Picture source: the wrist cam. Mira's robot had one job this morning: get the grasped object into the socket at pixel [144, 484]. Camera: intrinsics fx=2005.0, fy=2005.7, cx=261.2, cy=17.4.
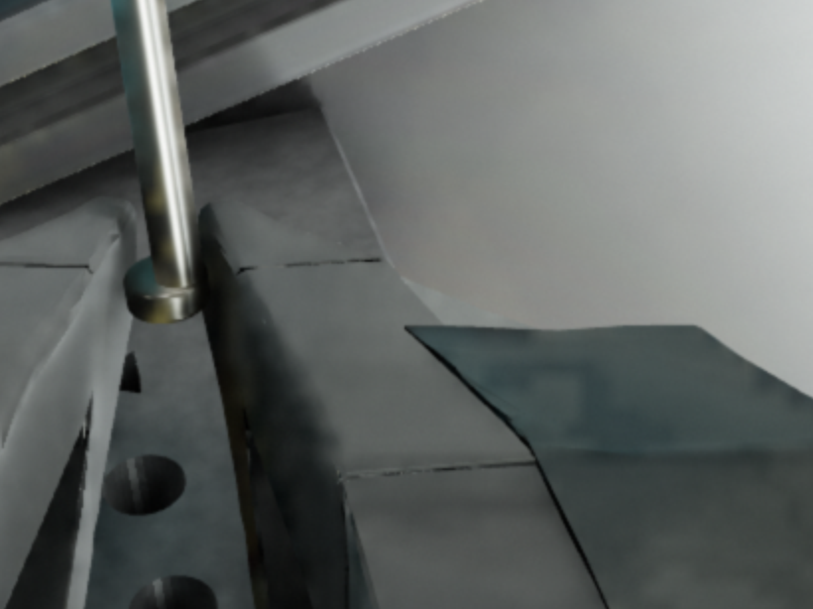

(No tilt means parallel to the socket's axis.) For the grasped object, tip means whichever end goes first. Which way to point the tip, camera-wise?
Away from the camera.
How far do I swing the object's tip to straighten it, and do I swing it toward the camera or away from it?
7°, away from the camera
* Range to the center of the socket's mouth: 18.2 cm
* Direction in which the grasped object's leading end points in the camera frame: [0.11, 0.91, 0.40]
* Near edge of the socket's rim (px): (148, 514)
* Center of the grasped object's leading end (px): (169, 303)
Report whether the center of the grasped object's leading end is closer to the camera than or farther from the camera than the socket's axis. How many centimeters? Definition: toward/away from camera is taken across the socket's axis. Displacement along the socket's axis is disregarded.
Closer, 0.49 cm
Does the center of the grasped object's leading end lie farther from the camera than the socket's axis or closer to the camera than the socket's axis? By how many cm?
Closer, 0.49 cm
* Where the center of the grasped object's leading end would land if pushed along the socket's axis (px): (202, 514)
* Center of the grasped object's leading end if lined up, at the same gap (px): (107, 276)
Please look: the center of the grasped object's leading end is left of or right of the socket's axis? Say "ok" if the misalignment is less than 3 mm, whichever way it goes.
Right
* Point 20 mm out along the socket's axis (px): (113, 308)
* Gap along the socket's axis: 2.34 cm
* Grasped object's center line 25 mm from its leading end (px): (125, 21)
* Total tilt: 7°
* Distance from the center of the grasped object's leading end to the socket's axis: 0.67 cm
